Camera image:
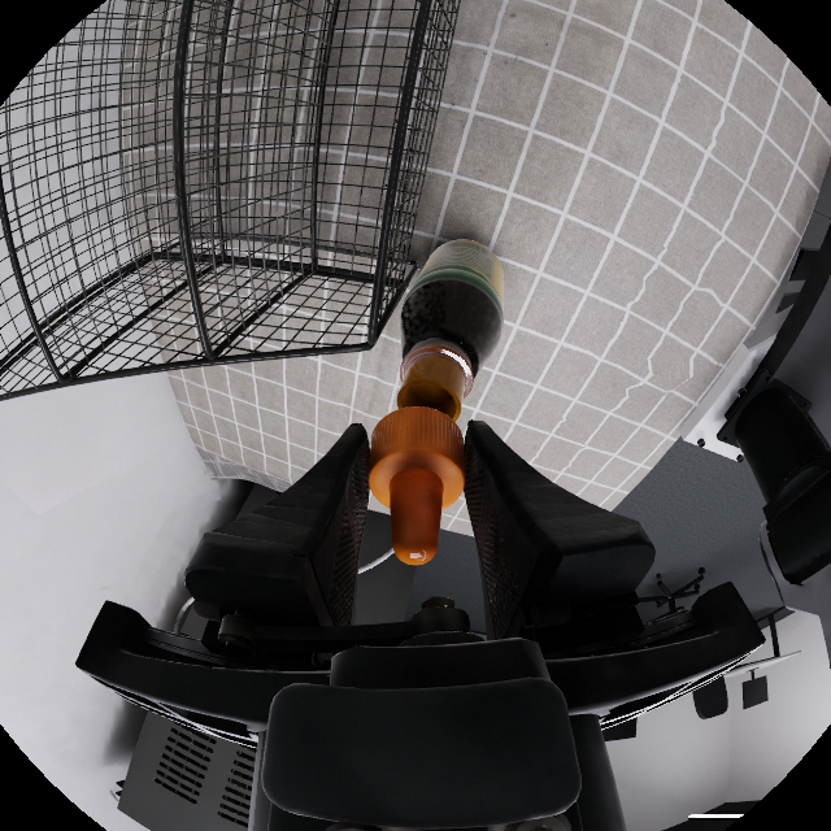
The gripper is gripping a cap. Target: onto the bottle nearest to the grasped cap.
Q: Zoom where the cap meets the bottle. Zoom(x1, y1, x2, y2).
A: zoom(290, 300, 620, 630)
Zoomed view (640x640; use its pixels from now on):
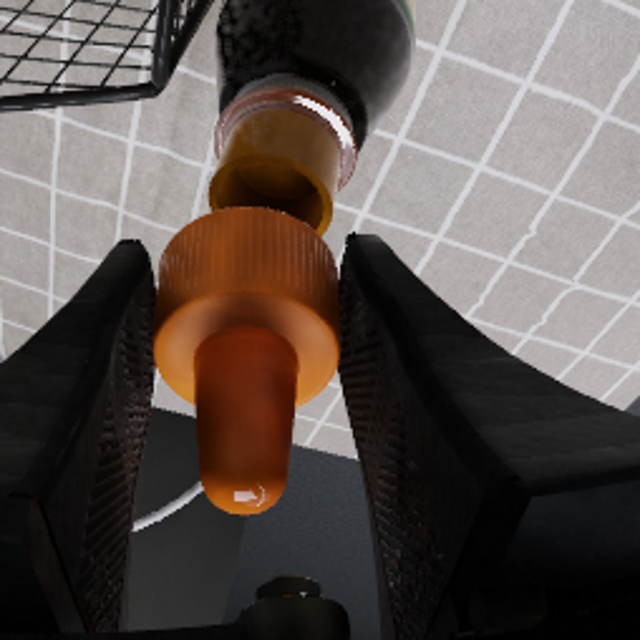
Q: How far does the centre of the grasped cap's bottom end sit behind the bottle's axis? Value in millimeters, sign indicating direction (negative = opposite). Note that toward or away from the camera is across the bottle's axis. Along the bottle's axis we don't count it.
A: 0
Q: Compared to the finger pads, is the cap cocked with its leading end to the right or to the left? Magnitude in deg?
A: 3° right
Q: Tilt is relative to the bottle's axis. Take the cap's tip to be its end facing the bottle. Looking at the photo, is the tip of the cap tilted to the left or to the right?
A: To the left.
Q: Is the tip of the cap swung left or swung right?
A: It's swung left.
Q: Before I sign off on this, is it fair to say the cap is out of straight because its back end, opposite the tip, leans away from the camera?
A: No
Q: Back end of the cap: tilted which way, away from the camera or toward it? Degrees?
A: Toward the camera, 9°
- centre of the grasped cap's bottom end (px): (247, 280)
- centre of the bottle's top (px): (269, 205)
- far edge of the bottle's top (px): (257, 249)
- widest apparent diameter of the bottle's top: 127 px
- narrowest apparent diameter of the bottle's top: 94 px
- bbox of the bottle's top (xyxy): [207, 154, 332, 251]
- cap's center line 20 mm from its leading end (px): (245, 362)
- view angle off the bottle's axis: 42°
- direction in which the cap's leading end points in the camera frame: [0.02, -0.58, 0.82]
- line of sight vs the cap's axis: 40°
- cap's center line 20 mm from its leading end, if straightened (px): (222, 370)
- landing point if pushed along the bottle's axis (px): (268, 206)
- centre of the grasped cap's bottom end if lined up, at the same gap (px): (249, 279)
